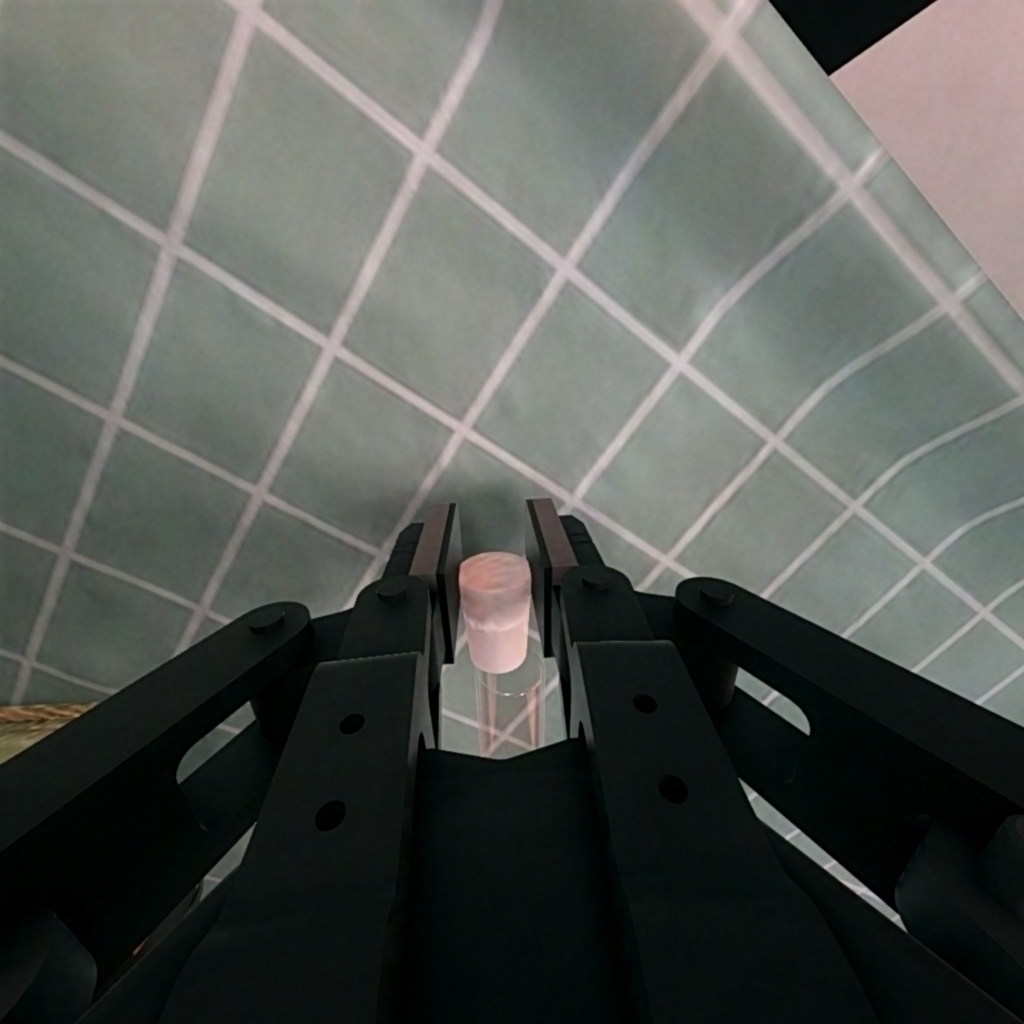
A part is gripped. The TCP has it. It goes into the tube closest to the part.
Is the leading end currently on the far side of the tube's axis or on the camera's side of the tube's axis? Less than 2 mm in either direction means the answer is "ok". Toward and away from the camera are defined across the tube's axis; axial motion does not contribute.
far side

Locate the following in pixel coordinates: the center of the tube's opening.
[510, 667]

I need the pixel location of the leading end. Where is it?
[498, 654]

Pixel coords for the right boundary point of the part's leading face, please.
[526, 652]

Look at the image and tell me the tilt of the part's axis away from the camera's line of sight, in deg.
48°

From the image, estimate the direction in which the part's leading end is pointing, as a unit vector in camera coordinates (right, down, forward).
[0.02, 0.91, 0.41]

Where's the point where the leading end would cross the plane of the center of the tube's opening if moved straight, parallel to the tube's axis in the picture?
[498, 660]

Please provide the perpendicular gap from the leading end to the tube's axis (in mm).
4.4 mm
